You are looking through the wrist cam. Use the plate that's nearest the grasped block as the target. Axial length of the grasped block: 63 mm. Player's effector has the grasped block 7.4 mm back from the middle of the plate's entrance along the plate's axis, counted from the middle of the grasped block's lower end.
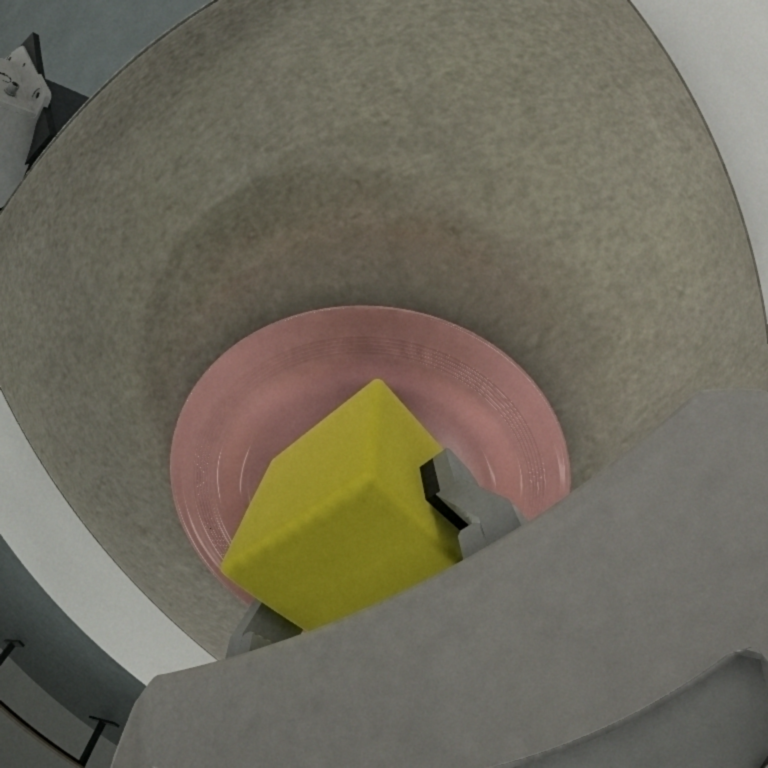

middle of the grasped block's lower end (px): (371, 471)
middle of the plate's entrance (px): (365, 525)
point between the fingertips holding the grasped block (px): (363, 519)
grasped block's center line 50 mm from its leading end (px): (363, 561)
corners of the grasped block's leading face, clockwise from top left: (271, 459), (378, 375), (470, 479), (365, 543)
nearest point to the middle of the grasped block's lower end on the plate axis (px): (364, 535)
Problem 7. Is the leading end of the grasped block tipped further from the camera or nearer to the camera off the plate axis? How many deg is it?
nearer, 4 degrees
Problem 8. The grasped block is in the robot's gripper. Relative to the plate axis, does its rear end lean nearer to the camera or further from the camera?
further
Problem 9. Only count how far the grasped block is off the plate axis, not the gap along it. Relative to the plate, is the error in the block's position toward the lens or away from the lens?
Toward the lens
